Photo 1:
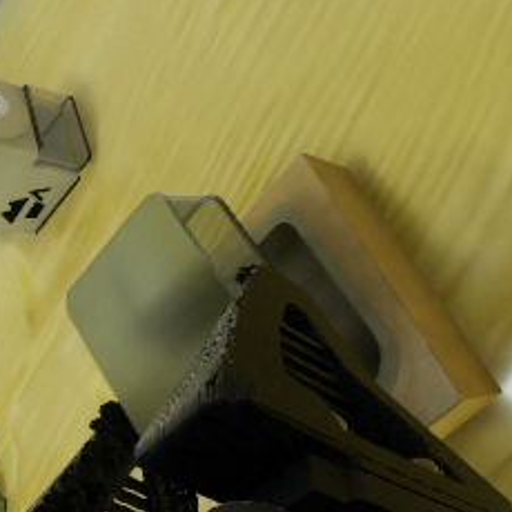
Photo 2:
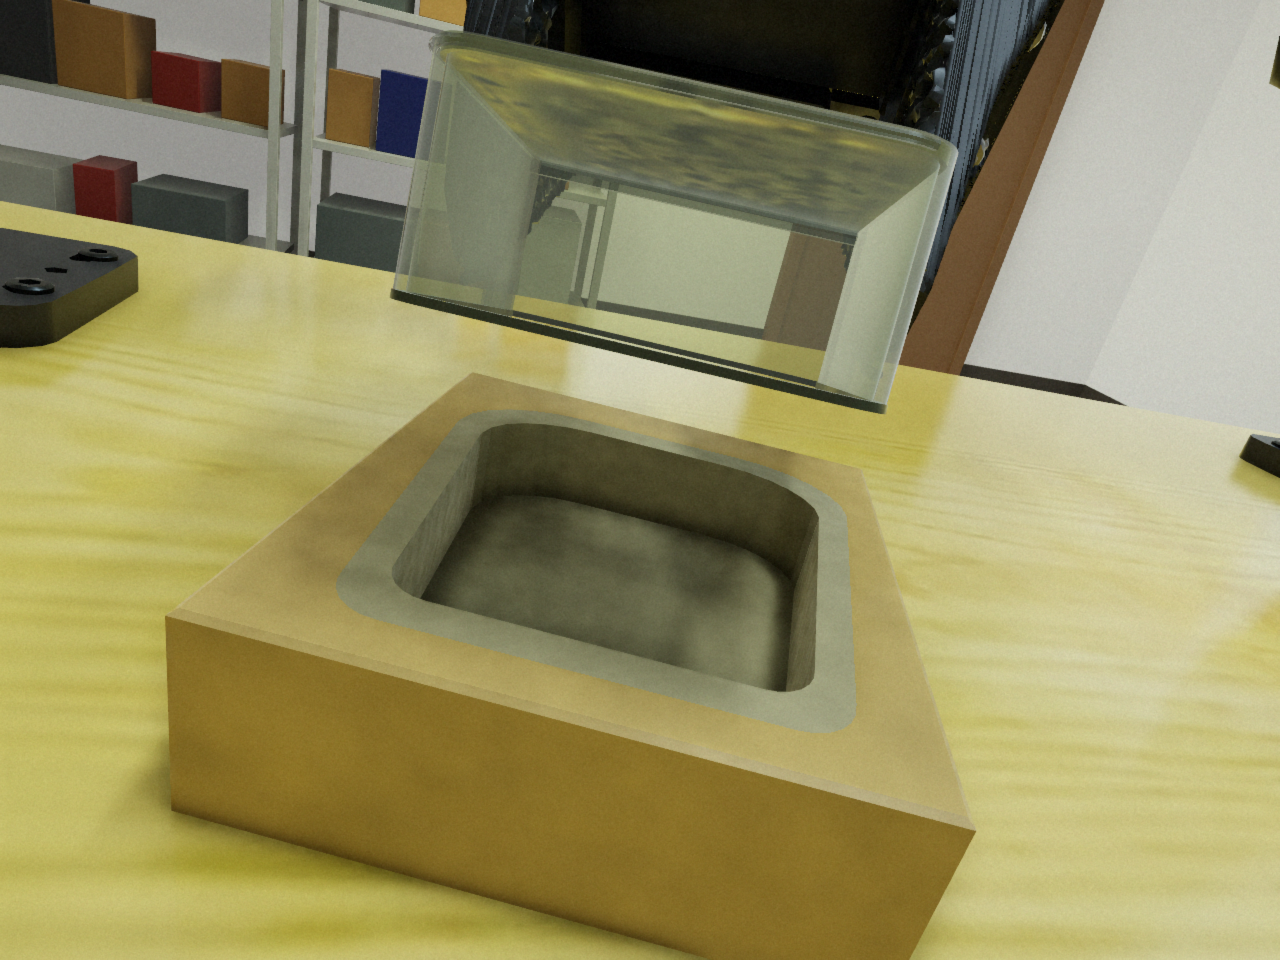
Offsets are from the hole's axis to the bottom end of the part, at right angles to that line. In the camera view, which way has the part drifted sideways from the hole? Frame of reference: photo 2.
To the left

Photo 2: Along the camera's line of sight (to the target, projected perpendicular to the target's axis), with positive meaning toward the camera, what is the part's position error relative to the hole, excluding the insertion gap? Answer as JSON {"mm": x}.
{"mm": 3.4}

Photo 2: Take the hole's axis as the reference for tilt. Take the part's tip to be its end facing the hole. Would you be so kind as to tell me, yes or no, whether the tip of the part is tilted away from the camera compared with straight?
No

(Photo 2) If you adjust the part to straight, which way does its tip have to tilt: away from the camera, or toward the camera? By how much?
Away from the camera, 13 degrees
